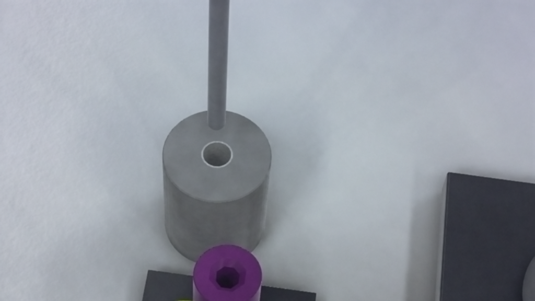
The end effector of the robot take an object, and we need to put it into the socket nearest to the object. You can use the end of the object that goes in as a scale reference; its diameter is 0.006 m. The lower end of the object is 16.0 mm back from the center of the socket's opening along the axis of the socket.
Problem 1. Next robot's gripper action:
Move the object 1.5 mm towards the camera. Then guide it straight in.

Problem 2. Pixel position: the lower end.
(216, 124)

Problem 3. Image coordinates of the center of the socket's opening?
(217, 154)

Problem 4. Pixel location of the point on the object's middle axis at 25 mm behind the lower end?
(217, 80)

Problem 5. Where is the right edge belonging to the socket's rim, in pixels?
(231, 154)

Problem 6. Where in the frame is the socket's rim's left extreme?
(203, 153)

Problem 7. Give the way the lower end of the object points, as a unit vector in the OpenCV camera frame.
[-0.05, 0.54, 0.84]

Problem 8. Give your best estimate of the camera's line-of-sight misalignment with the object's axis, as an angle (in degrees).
34

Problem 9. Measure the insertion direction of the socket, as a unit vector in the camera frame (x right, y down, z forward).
[-0.05, 0.53, 0.84]

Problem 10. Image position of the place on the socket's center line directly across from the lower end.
(217, 128)

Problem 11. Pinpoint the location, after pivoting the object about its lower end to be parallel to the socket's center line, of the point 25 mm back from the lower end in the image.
(217, 80)

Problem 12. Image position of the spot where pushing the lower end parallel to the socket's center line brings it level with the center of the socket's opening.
(215, 150)
